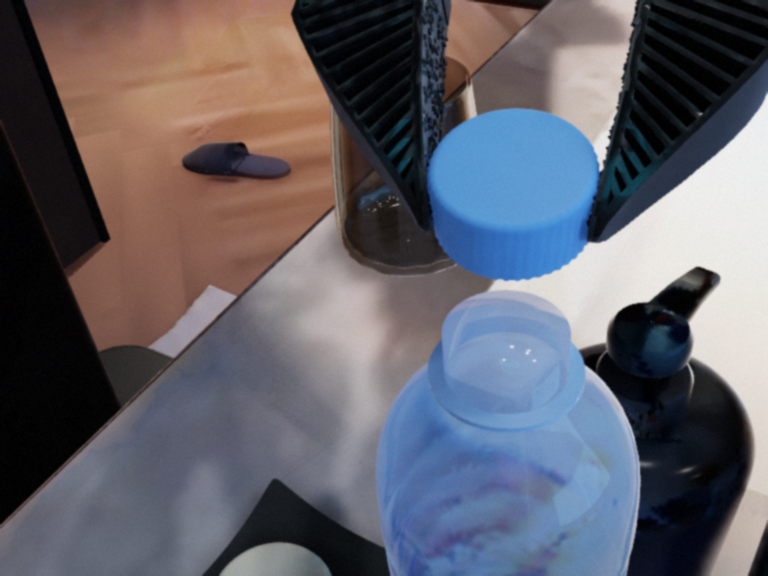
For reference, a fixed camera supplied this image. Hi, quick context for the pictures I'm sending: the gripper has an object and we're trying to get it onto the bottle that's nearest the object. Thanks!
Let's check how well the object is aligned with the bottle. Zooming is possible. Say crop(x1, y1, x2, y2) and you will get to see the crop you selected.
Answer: crop(340, 90, 680, 430)
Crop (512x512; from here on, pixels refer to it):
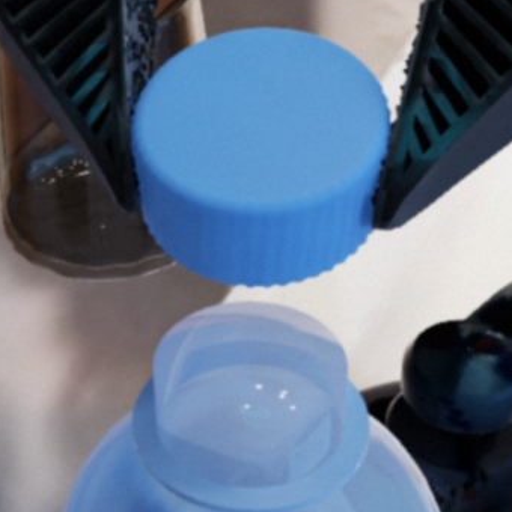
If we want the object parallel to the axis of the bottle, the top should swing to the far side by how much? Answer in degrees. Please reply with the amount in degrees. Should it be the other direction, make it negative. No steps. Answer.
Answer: 14.5
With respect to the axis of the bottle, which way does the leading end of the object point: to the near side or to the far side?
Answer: far side
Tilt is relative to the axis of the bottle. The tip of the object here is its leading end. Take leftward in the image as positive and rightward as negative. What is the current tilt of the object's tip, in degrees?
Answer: -1.6°
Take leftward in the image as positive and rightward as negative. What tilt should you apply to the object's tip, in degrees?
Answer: 1.6°
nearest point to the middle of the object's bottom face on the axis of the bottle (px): (250, 232)
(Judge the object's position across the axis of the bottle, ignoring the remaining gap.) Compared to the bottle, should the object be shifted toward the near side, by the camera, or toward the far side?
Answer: Toward the near side, 8.7 mm.
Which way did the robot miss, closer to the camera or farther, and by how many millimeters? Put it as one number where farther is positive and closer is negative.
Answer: +8.7 mm
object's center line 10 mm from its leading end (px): (259, 135)
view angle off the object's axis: 40.1°
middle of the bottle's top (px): (249, 363)
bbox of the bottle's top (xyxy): [153, 301, 348, 433]
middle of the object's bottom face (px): (260, 189)
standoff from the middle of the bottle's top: 21.6 mm
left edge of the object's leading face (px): (140, 192)
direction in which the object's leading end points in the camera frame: [0.14, 0.58, 0.80]
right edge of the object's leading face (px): (385, 187)
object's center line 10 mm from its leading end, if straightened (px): (261, 121)
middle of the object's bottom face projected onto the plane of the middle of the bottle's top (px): (259, 319)
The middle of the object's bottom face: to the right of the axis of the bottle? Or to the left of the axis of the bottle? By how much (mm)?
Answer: 1.3 mm right
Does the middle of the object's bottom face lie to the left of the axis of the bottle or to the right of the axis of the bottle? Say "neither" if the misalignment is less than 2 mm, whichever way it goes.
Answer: neither
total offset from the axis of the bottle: 8.8 mm
